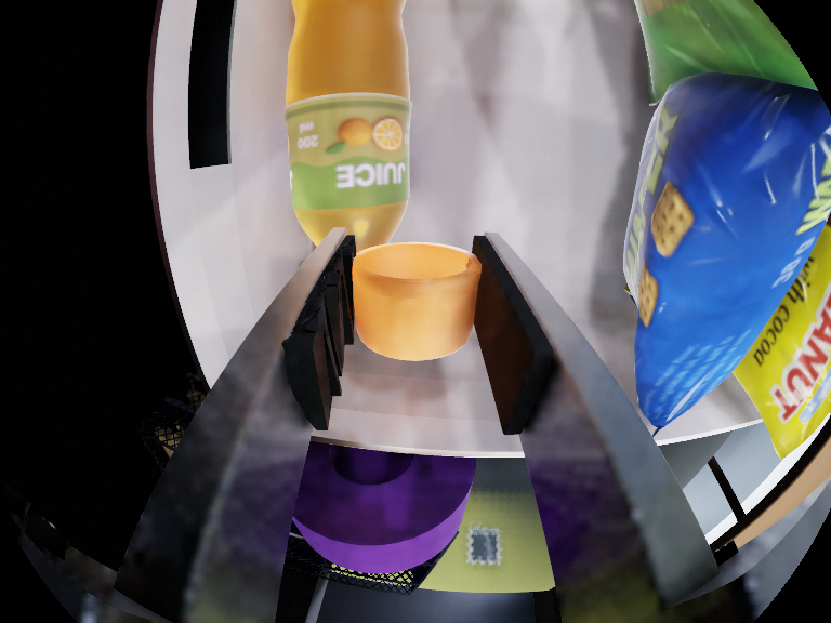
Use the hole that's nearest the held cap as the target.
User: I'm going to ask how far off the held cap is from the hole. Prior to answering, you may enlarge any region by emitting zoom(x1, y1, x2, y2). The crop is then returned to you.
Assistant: zoom(240, 203, 660, 623)
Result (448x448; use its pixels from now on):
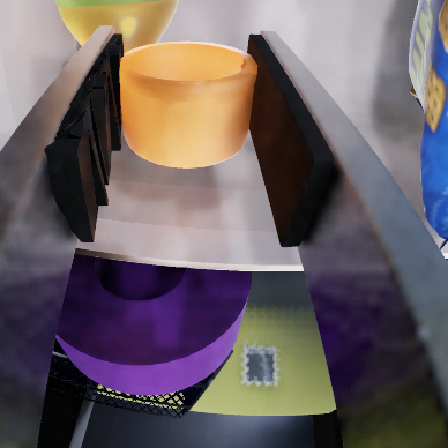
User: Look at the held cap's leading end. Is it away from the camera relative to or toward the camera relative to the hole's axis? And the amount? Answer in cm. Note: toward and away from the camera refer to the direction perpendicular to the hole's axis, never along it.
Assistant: toward, 0.5 cm
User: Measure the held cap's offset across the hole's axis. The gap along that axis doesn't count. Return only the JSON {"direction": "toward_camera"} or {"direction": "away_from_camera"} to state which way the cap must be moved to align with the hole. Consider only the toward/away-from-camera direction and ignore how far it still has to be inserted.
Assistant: {"direction": "away_from_camera"}
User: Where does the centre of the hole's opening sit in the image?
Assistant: (140,262)
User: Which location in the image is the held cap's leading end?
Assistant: (186,134)
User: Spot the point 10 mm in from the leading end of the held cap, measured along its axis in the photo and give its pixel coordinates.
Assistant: (186,96)
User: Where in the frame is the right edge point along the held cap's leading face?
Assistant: (245,131)
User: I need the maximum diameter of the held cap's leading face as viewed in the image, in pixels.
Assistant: 122 px
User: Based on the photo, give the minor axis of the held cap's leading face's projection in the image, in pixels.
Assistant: 63 px
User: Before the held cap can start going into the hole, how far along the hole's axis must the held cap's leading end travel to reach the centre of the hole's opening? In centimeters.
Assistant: 5.4 cm
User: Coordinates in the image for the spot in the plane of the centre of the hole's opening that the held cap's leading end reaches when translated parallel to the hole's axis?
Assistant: (185,272)
